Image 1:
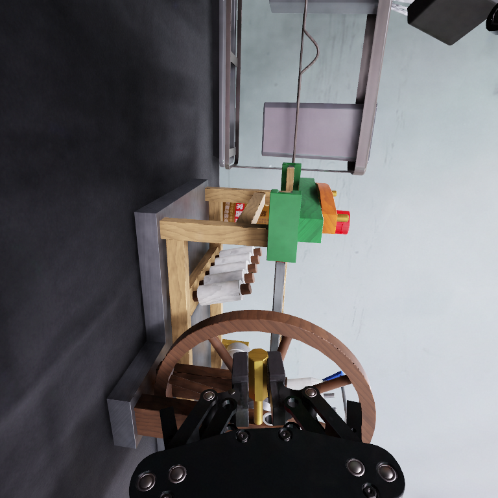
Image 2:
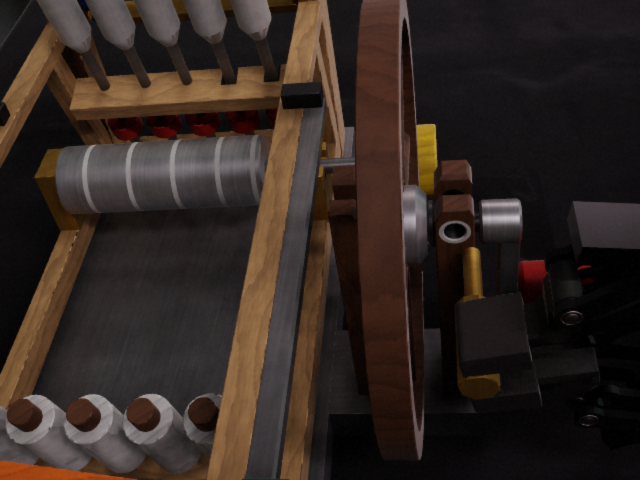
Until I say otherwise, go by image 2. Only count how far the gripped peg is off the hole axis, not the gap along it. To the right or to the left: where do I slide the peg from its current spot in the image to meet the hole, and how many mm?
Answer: To the left, 4.3 mm
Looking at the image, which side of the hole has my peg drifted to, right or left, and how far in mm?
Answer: Right, 4.3 mm
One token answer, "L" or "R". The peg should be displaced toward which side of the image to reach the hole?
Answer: L
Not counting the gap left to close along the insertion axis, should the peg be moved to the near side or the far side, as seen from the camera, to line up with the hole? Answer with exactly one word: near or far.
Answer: near
